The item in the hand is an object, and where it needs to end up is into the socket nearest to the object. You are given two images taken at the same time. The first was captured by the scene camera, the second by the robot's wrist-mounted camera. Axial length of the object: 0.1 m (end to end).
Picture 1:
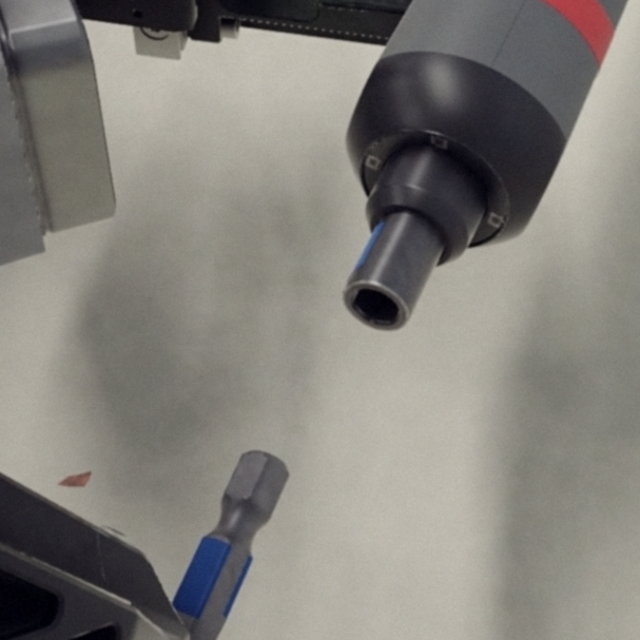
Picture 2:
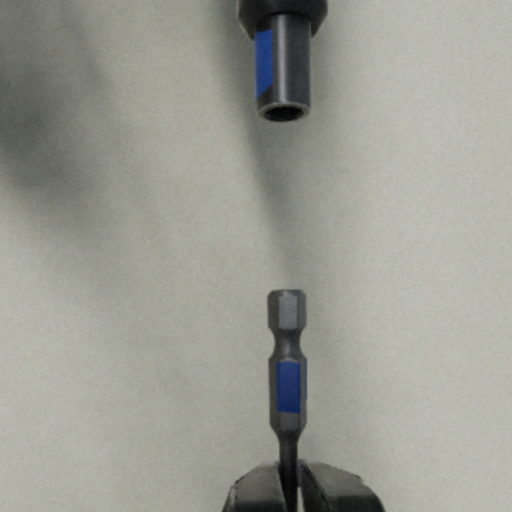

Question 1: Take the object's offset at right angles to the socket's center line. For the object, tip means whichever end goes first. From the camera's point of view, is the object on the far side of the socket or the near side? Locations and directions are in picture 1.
The near side
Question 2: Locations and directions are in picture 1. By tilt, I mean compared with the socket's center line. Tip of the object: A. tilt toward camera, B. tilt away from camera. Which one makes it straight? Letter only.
B
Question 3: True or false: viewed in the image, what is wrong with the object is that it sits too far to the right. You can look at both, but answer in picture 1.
False
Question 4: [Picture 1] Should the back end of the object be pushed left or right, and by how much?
Left, 2.7°
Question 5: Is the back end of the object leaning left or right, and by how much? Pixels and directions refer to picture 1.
Right, 2.7°
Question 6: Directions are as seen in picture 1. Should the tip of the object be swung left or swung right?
It should be swung right.
